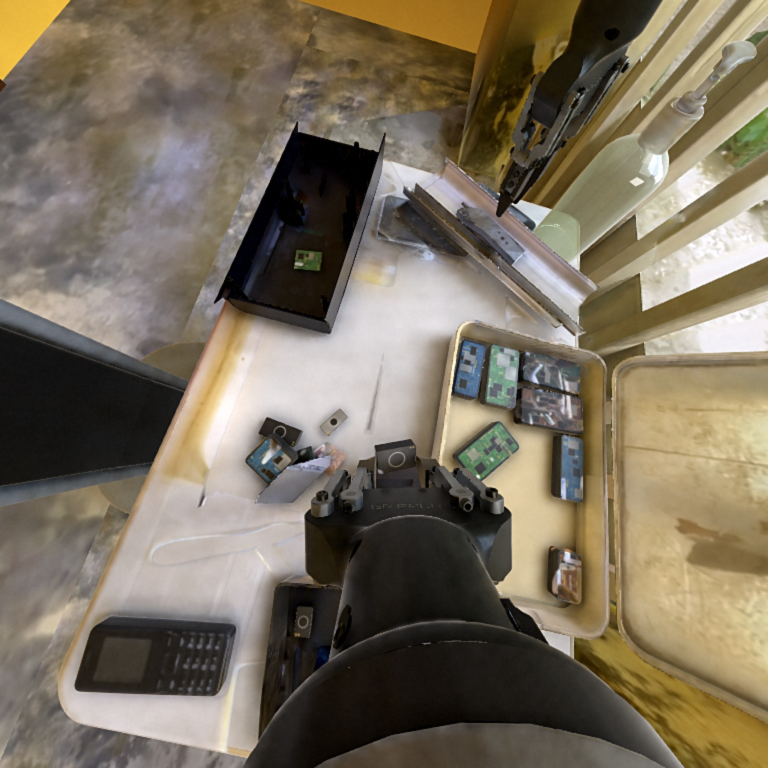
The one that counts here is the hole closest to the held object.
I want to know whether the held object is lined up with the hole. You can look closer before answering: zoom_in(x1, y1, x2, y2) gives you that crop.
zoom_in(340, 440, 440, 540)
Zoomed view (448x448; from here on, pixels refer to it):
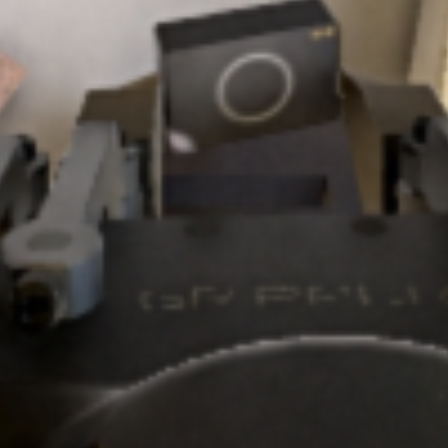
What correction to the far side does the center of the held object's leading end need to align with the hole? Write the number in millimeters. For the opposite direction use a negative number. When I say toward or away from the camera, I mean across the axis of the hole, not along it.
0.2
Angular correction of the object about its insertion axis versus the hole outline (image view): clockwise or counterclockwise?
clockwise
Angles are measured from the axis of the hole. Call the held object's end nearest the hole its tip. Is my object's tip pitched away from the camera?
Yes.
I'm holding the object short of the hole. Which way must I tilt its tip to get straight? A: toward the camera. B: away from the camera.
A
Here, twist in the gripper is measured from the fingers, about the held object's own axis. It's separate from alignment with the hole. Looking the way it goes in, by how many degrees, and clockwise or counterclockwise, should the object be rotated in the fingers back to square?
It should be rotated 14° clockwise back to square.
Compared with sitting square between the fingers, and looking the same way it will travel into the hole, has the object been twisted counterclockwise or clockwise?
counterclockwise
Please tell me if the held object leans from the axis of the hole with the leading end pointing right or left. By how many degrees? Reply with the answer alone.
Right, 5°
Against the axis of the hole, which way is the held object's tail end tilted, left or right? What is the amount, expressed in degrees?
Left, 5°
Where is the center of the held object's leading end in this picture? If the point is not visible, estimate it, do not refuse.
[249, 122]
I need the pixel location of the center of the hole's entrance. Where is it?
[244, 191]
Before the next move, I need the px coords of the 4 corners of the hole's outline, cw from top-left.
[156, 174], [325, 175], [335, 208], [157, 207]
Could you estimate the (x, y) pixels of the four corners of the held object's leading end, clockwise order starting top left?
[159, 122], [322, 90], [340, 121], [170, 156]
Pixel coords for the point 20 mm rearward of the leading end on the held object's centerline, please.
[246, 38]
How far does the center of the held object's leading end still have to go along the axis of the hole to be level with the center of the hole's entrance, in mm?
16.0 mm
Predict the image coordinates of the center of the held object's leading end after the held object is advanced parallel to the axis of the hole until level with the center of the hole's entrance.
[245, 191]
